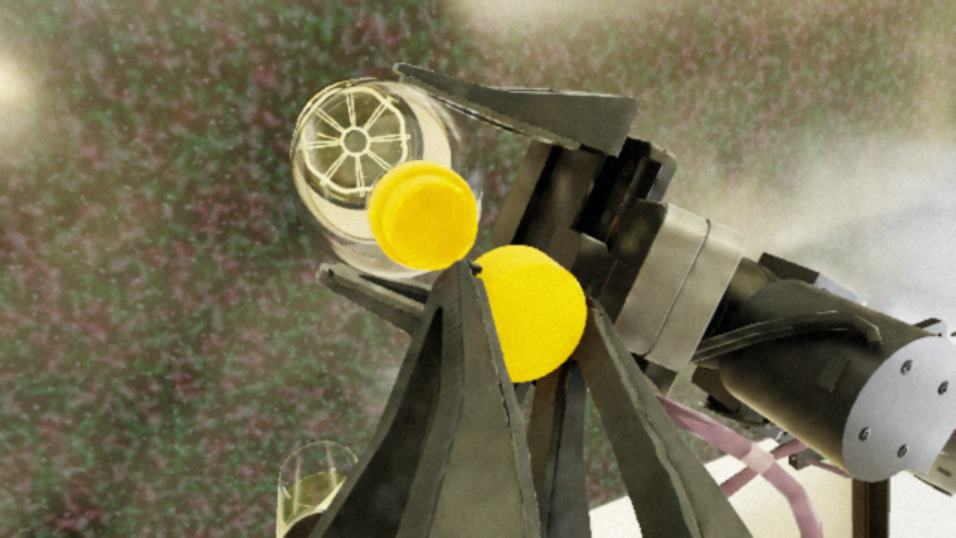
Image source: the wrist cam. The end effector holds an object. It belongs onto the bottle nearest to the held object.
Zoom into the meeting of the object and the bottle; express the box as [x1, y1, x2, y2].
[330, 130, 600, 400]
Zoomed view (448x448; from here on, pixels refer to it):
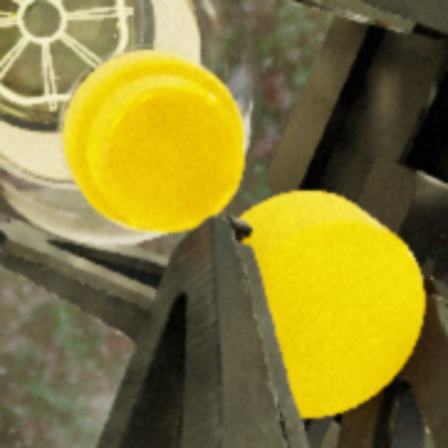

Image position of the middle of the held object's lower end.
[294, 287]

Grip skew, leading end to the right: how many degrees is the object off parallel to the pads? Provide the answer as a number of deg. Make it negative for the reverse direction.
0

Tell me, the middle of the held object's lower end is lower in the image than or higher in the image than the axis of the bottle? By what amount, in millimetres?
12.2 mm lower

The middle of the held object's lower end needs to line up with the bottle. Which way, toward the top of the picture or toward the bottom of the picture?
Up

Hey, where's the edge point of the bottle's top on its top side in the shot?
[171, 85]

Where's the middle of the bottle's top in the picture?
[172, 161]

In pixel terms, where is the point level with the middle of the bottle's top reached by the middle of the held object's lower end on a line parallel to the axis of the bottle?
[236, 227]

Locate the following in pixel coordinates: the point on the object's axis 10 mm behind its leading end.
[323, 316]

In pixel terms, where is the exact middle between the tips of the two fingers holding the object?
[313, 274]

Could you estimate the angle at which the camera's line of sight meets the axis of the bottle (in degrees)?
17

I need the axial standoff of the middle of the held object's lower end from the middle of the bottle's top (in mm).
31.5
